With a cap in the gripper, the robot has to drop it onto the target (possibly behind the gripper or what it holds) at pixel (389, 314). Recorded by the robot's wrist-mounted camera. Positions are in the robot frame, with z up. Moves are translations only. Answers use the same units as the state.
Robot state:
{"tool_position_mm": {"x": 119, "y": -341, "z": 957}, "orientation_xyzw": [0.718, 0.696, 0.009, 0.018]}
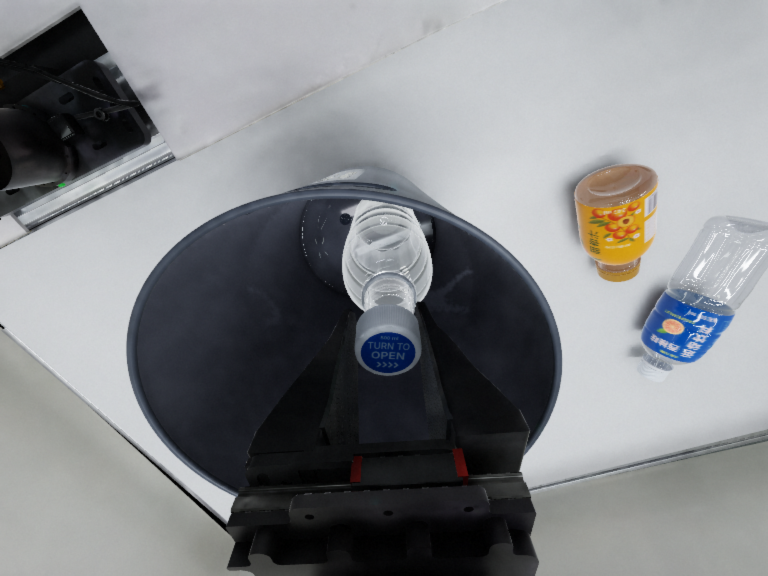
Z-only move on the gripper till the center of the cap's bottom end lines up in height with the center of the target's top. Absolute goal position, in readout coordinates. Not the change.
{"x": 119, "y": -341, "z": 945}
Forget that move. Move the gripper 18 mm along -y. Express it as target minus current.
{"x": 0, "y": -18, "z": 0}
